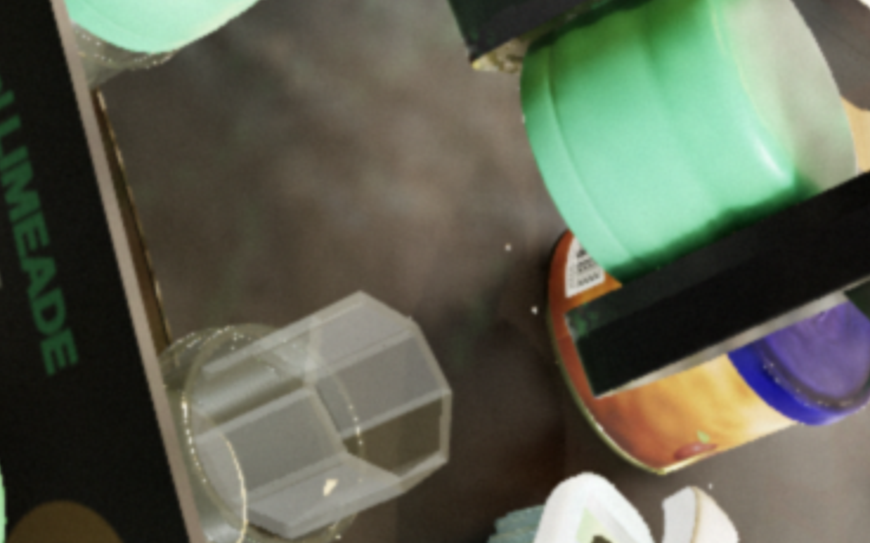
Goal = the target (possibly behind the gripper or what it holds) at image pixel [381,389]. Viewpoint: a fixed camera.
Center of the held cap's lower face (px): [607, 164]
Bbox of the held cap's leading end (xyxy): [517, 31, 686, 298]
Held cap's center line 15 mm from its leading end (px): [755, 94]
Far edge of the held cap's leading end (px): [660, 144]
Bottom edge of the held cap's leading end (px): [668, 295]
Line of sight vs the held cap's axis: 65.2°
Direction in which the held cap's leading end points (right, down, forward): [-0.87, 0.38, 0.30]
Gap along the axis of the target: 34 mm
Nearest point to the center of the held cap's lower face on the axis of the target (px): [668, 262]
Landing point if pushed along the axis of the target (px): [320, 302]
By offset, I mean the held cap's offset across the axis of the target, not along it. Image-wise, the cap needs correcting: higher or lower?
Lower
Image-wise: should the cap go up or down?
Down
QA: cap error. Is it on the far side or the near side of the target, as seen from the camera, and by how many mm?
Near side, 3 mm
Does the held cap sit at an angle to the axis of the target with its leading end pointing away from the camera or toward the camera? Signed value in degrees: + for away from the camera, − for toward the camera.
-4.1
